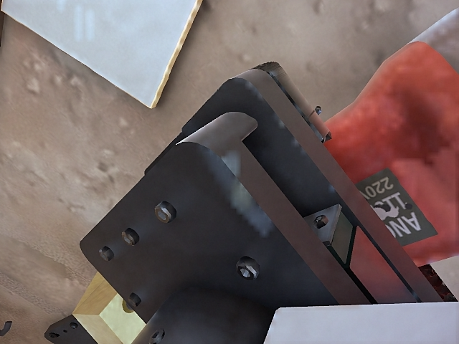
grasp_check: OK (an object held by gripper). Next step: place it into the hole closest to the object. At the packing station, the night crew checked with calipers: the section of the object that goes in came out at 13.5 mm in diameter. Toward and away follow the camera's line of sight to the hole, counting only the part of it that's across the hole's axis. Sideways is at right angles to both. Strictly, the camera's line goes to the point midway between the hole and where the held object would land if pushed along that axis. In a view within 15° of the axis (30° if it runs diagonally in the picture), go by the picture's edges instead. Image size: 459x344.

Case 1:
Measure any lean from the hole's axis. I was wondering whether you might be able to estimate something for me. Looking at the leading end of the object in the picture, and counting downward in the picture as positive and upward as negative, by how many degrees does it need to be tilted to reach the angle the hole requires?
-12.4°
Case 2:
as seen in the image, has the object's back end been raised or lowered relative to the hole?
it's been raised.
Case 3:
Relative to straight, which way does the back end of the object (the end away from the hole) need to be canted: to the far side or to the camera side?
Far side
